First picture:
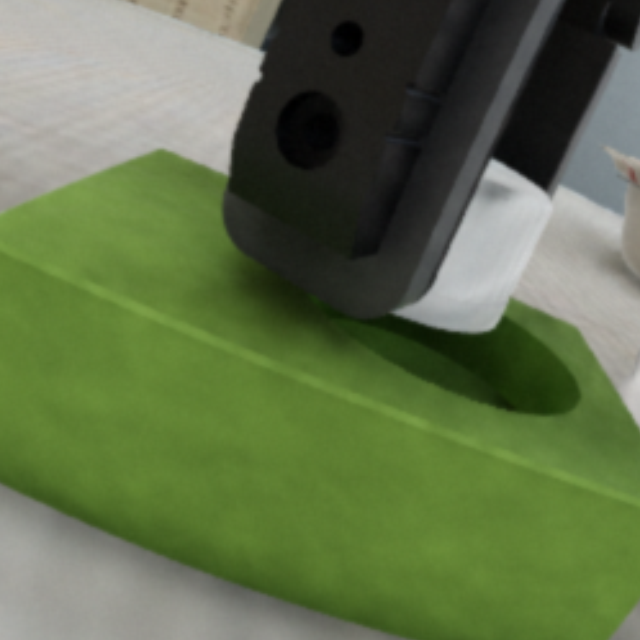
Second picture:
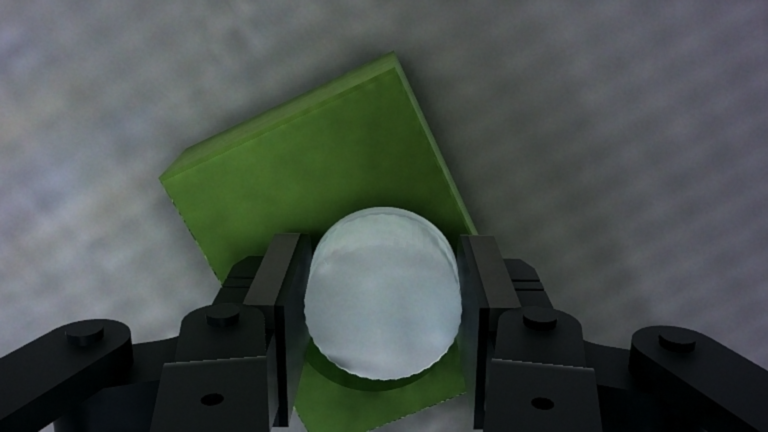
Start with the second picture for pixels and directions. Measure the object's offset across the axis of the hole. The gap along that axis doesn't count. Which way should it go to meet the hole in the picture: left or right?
Left

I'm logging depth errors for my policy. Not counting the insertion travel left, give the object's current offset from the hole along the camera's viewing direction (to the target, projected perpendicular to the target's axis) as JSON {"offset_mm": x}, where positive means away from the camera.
{"offset_mm": -11}

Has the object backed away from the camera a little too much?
No

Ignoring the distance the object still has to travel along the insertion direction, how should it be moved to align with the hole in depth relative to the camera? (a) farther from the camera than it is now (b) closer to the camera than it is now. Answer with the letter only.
a
